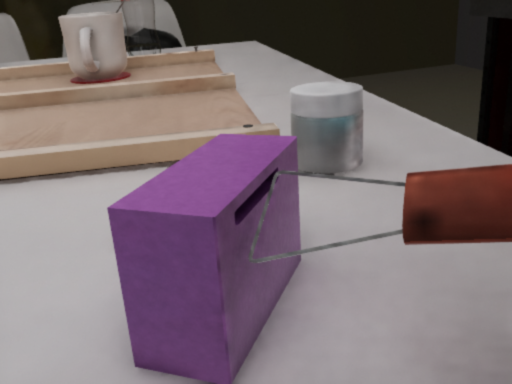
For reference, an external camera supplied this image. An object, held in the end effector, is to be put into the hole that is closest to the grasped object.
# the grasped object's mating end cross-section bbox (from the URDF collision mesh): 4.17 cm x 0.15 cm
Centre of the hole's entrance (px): (258, 194)
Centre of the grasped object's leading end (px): (261, 213)
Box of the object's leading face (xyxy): [246, 172, 275, 262]
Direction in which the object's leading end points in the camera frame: [-0.90, 0.07, 0.42]
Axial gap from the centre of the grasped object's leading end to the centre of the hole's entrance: 2 mm
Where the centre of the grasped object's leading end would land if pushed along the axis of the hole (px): (255, 213)
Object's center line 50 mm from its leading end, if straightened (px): (413, 226)
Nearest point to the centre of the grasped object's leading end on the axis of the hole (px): (265, 194)
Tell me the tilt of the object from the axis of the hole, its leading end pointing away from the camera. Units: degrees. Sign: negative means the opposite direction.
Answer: +6
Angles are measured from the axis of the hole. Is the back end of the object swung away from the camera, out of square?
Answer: No
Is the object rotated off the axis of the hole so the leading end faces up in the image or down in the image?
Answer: Down
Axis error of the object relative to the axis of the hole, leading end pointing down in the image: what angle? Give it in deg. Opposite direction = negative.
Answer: +7
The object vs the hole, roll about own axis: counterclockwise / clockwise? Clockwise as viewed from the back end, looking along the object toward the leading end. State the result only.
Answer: Counterclockwise
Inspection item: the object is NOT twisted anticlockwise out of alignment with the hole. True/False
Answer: False
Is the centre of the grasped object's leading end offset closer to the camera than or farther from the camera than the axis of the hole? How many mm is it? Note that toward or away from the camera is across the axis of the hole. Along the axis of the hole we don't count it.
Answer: Closer, 2 mm
